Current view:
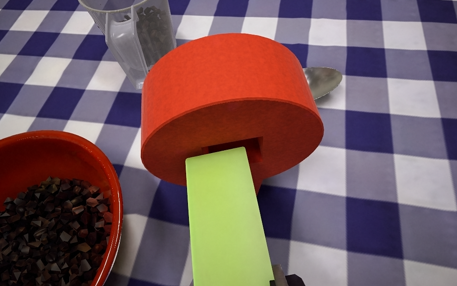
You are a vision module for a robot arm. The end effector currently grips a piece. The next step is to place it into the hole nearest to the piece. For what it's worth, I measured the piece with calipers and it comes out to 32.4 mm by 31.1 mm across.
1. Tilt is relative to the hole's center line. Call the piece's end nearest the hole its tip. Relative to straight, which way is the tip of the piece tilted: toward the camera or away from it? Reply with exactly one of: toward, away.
away
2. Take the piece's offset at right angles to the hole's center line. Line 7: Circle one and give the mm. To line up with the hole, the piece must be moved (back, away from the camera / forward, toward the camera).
Forward, toward the camera, 2.5 mm
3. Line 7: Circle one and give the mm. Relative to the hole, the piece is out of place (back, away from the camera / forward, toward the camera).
Back, away from the camera, 2.5 mm
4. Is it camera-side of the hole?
No.
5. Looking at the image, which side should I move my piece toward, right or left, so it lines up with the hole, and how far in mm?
Right, 9.3 mm
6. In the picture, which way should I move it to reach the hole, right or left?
right
